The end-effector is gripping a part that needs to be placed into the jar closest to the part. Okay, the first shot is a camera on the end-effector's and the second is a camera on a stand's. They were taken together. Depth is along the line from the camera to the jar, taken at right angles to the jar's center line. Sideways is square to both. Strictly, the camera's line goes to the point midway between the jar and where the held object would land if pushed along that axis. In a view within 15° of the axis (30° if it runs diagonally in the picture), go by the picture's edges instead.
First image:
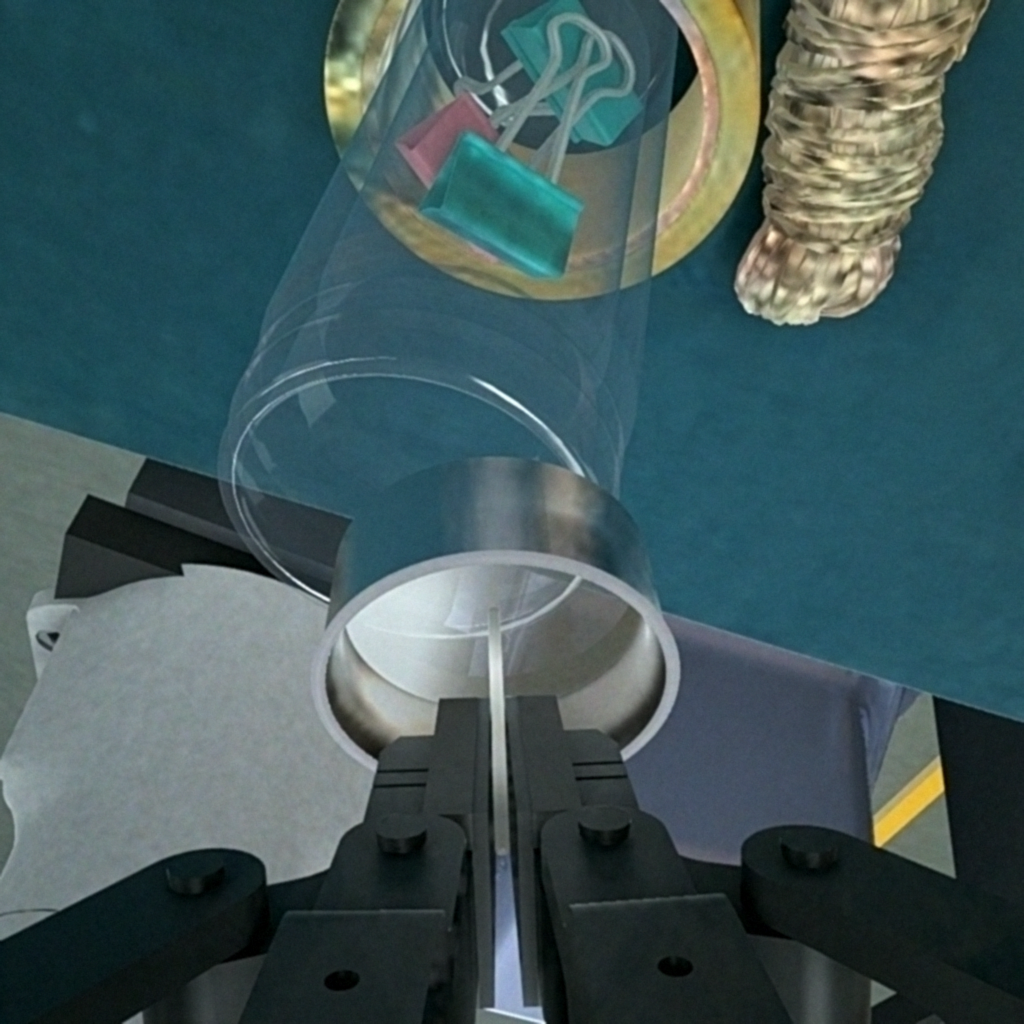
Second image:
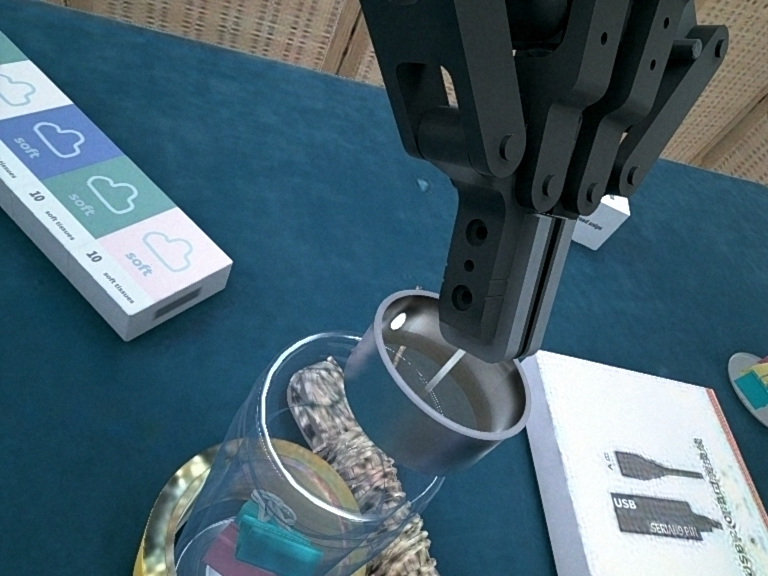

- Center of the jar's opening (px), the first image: [409, 516]
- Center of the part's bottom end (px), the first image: [492, 579]
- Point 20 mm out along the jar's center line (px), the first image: [380, 614]
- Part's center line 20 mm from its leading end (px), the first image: [496, 679]
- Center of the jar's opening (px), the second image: [360, 416]
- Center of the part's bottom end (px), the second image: [415, 402]
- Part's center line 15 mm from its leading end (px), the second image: [443, 372]
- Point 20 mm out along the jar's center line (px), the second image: [386, 382]
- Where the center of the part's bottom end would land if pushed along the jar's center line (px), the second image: [404, 414]
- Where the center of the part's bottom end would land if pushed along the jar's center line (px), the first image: [500, 542]
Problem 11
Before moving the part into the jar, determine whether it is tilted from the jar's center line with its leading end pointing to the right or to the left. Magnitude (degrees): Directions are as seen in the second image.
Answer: 1° left
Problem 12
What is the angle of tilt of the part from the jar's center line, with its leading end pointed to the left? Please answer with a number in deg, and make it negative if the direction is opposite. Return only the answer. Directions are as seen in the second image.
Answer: 1
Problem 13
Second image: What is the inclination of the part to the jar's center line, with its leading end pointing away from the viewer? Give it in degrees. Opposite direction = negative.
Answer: -11
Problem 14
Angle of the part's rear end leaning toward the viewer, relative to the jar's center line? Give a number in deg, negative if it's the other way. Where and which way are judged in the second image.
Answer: -11
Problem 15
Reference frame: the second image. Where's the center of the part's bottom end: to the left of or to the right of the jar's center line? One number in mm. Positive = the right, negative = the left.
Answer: 9.8
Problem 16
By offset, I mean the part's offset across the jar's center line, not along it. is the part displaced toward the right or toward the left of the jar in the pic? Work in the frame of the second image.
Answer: toward the right
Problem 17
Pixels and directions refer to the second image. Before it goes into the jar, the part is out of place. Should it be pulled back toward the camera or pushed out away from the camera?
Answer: Pulled back
